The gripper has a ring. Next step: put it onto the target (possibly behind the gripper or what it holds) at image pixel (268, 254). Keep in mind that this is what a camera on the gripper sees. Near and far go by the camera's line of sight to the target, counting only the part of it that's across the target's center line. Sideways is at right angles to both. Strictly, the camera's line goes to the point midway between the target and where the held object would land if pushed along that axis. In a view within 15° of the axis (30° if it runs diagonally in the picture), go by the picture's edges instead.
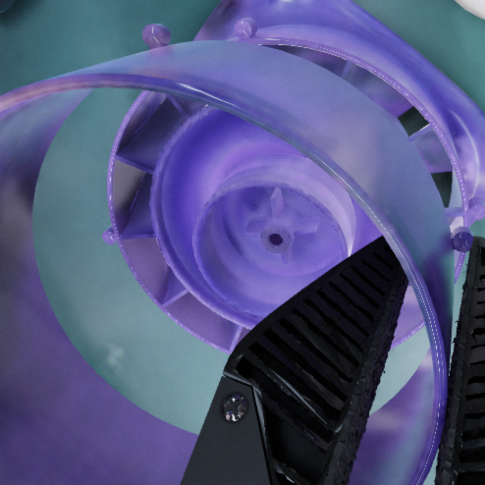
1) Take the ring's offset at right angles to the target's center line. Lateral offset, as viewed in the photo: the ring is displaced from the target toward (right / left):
Left
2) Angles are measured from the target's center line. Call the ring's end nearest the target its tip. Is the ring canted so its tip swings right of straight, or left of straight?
Right
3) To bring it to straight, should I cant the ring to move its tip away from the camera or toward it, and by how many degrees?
Tip toward the camera, 6°
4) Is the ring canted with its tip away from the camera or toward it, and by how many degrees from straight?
Tip away from the camera, 6°
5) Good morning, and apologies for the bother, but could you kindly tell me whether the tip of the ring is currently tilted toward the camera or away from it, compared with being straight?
Away
